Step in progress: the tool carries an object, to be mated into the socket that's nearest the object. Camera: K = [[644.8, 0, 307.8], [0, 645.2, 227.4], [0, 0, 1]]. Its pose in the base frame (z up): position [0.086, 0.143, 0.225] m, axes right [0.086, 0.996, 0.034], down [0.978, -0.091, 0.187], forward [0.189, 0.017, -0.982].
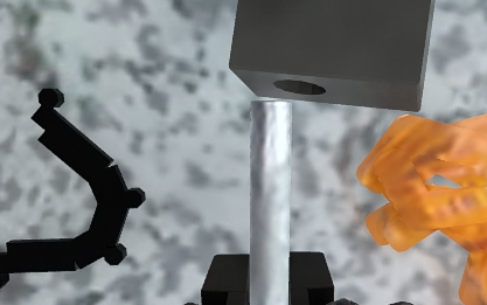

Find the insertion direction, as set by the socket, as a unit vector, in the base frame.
[-0.95, 0.23, -0.21]
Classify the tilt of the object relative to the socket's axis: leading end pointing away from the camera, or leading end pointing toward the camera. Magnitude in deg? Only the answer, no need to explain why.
toward, 15 deg
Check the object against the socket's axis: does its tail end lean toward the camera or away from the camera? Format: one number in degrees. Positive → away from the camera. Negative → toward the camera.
15
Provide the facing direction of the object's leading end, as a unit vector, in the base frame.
[-0.99, 0.11, 0.05]
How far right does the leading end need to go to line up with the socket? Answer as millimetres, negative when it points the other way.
5.0
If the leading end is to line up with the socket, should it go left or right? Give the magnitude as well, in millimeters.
right, 5.0 mm
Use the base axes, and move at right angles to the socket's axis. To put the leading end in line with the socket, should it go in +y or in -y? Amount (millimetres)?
+y, 4.9 mm
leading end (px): (271, 101)
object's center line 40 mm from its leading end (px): (268, 298)
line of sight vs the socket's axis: 76 deg
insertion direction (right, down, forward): [0.14, -0.99, 0.03]
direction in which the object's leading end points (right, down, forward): [0.03, -0.97, -0.24]
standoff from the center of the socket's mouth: 3.5 mm
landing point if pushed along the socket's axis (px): (273, 84)
